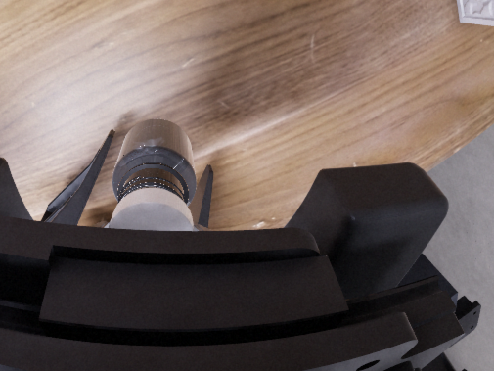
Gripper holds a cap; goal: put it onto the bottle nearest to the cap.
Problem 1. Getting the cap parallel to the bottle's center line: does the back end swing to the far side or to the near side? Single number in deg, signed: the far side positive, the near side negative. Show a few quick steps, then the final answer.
If it were straight, the cap would be seen about 35° from end-on
It's seen about 24° from end-on
Its back end leans 35 - 24 = 11° to the near side, so its leading end points to the far side
=> 11

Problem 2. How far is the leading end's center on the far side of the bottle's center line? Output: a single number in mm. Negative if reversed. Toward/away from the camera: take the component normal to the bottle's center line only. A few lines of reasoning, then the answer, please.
Leading end at (152, 224), bottle at (151, 213)
Gap along the axis ≈ 6.8 mm
Pushed straight on, it lands at (152, 217)
Its miss has a component of 3.4 px to the far side
Scale that way ≈ 1.71 px/mm
Offset = 3.4 / 1.71 = 2.0 mm
=> 2.0

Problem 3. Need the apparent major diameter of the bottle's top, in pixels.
70 px

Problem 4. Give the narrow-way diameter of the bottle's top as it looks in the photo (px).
57 px

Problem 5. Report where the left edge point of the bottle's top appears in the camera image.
(116, 210)

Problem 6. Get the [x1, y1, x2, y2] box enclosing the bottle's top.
[116, 183, 186, 240]

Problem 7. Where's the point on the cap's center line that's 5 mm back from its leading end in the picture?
(151, 229)

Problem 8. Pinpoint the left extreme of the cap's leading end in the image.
(111, 220)
